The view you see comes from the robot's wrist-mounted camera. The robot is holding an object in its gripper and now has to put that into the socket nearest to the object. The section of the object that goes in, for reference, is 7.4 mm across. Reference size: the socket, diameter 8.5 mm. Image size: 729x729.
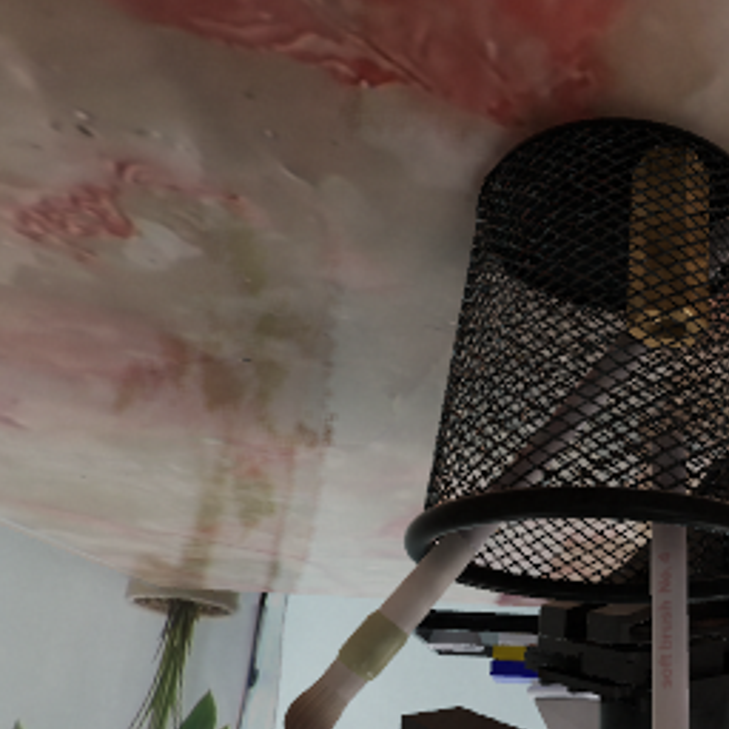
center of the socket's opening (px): (667, 329)
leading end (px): (668, 429)
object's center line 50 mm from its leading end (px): (670, 668)
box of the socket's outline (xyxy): [648, 318, 687, 338]
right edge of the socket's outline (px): (687, 329)
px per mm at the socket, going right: 4.5
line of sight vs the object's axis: 72 deg
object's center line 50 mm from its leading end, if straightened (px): (665, 667)
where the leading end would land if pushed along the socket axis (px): (669, 340)
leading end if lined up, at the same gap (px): (666, 419)

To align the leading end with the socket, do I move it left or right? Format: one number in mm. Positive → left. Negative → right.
0.4

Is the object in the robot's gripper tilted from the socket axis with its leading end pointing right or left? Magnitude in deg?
left, 1 deg

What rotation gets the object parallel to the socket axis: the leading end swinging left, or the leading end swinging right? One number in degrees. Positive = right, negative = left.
1

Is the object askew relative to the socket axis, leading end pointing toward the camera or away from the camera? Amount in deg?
toward, 6 deg

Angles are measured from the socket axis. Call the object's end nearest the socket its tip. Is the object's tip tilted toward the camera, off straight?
Yes.

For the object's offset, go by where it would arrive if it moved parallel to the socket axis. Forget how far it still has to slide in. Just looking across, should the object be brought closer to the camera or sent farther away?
closer

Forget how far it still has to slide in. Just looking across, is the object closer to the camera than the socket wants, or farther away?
farther away
